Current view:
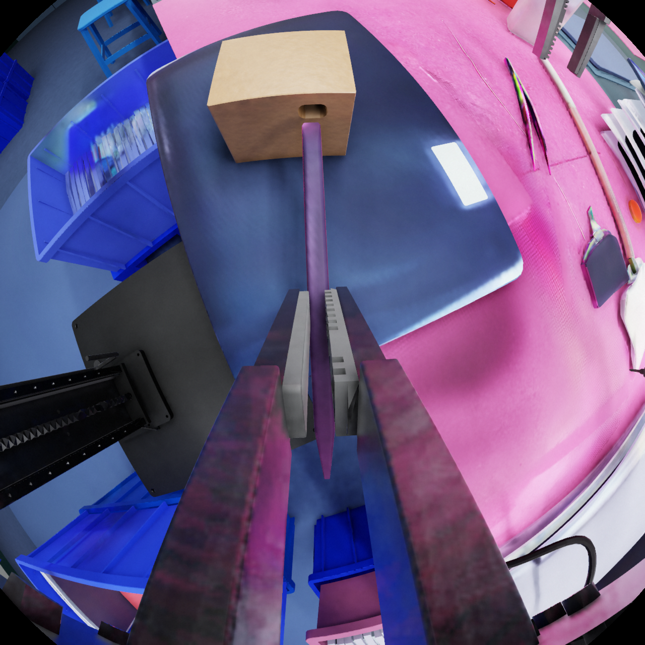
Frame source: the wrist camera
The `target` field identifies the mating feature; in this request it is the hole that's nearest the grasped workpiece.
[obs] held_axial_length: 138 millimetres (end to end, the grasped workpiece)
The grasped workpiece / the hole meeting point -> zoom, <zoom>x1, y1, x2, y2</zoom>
<zoom>250, 60, 350, 160</zoom>
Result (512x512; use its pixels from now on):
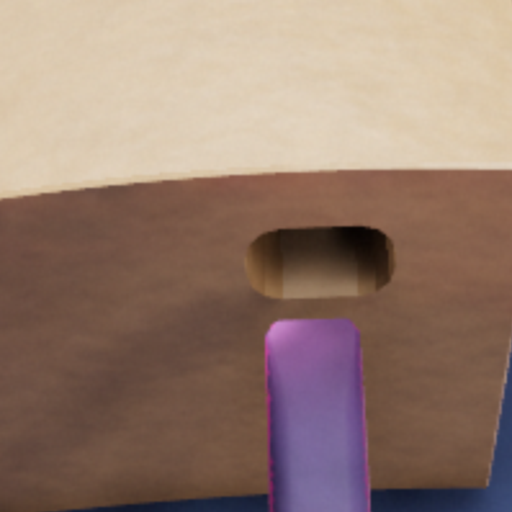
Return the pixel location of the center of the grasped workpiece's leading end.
[312, 322]
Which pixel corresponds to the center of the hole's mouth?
[320, 263]
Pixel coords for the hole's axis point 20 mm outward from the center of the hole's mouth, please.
[330, 448]
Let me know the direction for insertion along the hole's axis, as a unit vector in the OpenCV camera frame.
[-0.05, -1.00, 0.01]
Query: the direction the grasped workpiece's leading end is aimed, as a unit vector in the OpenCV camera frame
[-0.05, -1.00, -0.02]
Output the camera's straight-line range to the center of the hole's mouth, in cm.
13.0 cm
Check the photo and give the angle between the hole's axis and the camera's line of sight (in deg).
48 degrees
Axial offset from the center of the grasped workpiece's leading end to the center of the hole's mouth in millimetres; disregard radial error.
8.3 mm
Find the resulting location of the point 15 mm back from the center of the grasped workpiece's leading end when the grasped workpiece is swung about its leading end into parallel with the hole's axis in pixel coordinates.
[319, 470]
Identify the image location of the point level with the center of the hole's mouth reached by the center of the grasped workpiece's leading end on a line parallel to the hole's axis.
[308, 250]
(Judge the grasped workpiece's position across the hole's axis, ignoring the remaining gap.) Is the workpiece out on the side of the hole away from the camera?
No
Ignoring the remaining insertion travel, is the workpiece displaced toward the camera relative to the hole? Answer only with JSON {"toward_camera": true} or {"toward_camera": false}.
{"toward_camera": true}
